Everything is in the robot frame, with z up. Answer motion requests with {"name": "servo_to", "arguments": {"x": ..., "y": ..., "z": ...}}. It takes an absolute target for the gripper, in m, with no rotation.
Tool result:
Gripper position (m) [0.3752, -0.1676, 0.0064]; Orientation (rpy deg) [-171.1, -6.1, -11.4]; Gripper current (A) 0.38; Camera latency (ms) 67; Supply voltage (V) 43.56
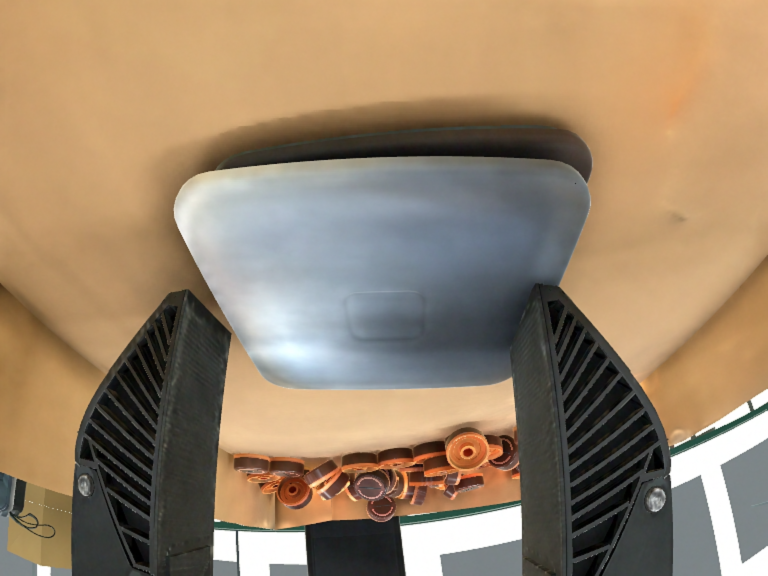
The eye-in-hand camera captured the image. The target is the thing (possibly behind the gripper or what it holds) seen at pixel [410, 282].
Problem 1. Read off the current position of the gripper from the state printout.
[0.3752, -0.1676, 0.0064]
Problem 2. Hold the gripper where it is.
{"name": "servo_to", "arguments": {"x": 0.3752, "y": -0.1676, "z": 0.0064}}
